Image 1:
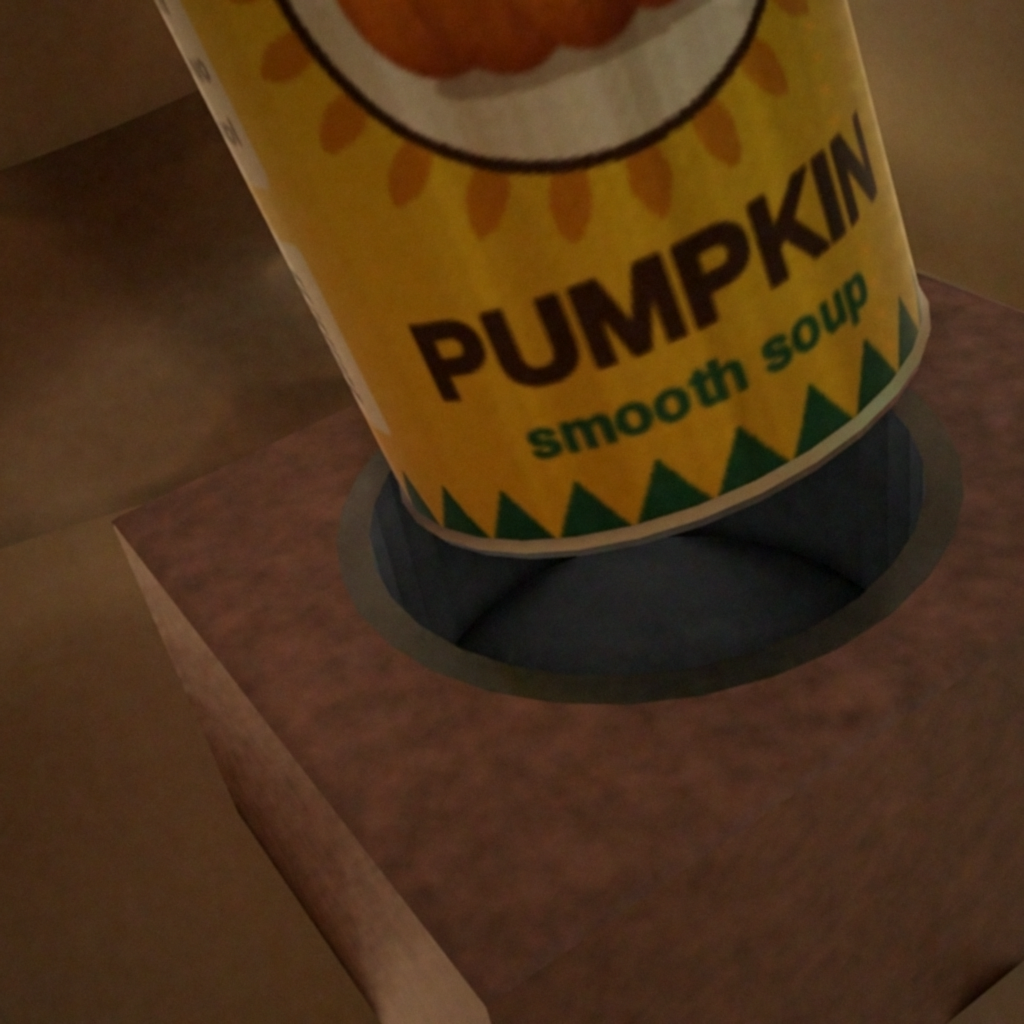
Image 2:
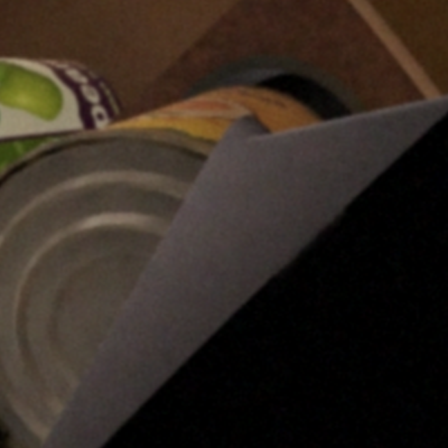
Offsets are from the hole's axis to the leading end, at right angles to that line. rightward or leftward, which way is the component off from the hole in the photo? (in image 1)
rightward
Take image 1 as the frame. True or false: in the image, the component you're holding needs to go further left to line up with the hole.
True
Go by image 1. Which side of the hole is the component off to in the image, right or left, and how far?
Right, 2.7 mm
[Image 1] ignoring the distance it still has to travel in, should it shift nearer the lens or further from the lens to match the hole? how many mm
nearer the lens, 3.0 mm
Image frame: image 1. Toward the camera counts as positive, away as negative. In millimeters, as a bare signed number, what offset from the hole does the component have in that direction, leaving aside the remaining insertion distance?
-3.0
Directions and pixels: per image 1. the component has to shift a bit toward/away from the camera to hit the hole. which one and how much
toward, 3.0 mm
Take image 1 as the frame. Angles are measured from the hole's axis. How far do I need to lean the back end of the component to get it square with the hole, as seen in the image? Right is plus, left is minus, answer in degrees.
12°
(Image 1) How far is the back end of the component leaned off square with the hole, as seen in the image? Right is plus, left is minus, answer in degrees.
-12°
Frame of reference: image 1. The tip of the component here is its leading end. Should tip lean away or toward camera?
away
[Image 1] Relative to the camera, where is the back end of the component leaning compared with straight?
Away from the camera
